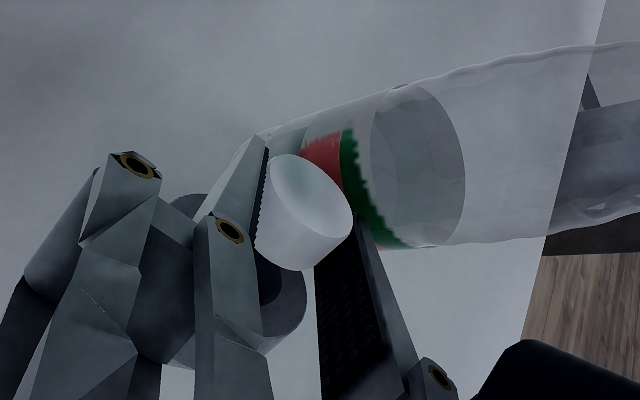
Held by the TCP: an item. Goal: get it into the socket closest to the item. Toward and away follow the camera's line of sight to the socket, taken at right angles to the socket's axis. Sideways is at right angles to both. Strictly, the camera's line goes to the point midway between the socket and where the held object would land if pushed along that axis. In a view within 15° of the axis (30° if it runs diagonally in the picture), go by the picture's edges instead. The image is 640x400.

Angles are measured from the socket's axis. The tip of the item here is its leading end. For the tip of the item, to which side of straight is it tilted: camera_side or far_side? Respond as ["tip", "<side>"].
["tip", "far_side"]
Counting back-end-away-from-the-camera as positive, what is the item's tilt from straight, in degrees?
-3 degrees
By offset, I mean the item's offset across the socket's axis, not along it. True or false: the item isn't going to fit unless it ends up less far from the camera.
False
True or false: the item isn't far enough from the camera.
True
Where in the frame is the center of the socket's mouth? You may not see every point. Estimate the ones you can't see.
(239, 260)
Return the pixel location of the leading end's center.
(277, 229)
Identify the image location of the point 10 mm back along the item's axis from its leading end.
(296, 210)
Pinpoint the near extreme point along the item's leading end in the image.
(255, 252)
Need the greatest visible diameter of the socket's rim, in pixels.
107 px
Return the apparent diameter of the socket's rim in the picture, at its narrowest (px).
65 px
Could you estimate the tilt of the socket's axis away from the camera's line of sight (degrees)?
53°
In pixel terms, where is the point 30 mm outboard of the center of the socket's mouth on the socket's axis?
(292, 204)
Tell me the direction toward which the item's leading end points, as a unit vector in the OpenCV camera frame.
[-0.63, 0.60, 0.49]
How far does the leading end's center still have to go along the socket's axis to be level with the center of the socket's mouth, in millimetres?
21 mm
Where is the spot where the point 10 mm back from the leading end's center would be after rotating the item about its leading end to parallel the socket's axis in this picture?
(296, 209)
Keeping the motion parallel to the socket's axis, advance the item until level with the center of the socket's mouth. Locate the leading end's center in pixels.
(240, 266)
